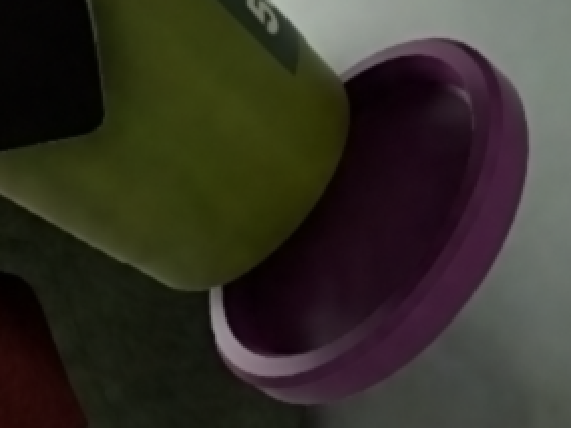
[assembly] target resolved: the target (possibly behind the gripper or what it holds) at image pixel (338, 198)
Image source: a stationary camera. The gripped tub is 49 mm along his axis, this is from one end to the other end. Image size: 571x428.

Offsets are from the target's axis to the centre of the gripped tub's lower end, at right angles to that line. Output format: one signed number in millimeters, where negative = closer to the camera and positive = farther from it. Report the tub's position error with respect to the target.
17.9

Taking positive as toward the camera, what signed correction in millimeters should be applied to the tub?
+17.9 mm

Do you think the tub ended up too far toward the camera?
No

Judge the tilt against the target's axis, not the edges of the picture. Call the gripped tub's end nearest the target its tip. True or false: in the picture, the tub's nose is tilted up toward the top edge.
False

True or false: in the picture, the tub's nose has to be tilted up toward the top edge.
True

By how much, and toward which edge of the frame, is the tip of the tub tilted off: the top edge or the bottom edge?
3° toward the bottom edge
